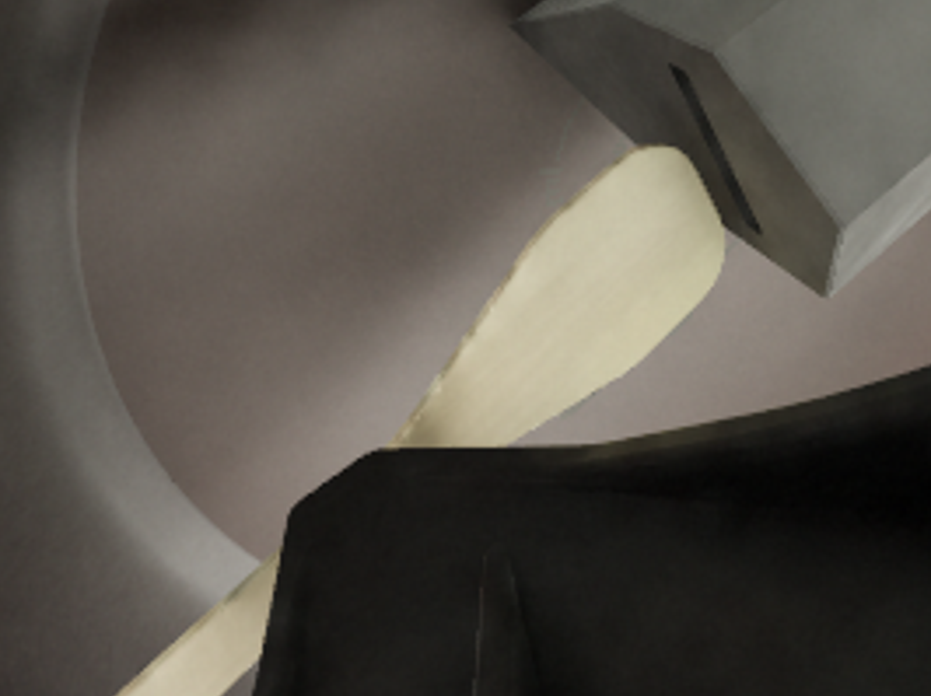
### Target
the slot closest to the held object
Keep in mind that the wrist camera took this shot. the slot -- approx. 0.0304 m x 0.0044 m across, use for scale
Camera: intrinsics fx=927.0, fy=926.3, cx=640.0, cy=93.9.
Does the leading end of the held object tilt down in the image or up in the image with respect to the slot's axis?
up

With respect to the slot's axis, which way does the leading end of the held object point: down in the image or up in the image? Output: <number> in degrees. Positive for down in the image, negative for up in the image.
-4

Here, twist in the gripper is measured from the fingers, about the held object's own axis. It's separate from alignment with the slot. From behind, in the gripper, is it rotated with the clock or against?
with

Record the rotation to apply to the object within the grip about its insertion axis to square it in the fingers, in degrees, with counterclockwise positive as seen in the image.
+6°

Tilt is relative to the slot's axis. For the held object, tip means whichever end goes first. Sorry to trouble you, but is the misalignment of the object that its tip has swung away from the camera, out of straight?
Yes

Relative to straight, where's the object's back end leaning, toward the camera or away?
It's leaning toward the camera.

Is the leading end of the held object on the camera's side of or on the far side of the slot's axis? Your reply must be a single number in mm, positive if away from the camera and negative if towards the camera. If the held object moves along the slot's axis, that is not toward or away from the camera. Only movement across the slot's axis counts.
9.7

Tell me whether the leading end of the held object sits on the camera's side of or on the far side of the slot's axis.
far side
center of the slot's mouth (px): (718,153)
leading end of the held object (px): (704,191)
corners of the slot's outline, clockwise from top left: (666,61), (685,70), (764,237), (746,225)
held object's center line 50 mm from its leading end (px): (429,450)
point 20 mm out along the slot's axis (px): (601,245)
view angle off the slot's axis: 73°
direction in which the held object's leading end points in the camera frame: [0.71, -0.60, 0.37]
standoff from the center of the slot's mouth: 2.2 mm
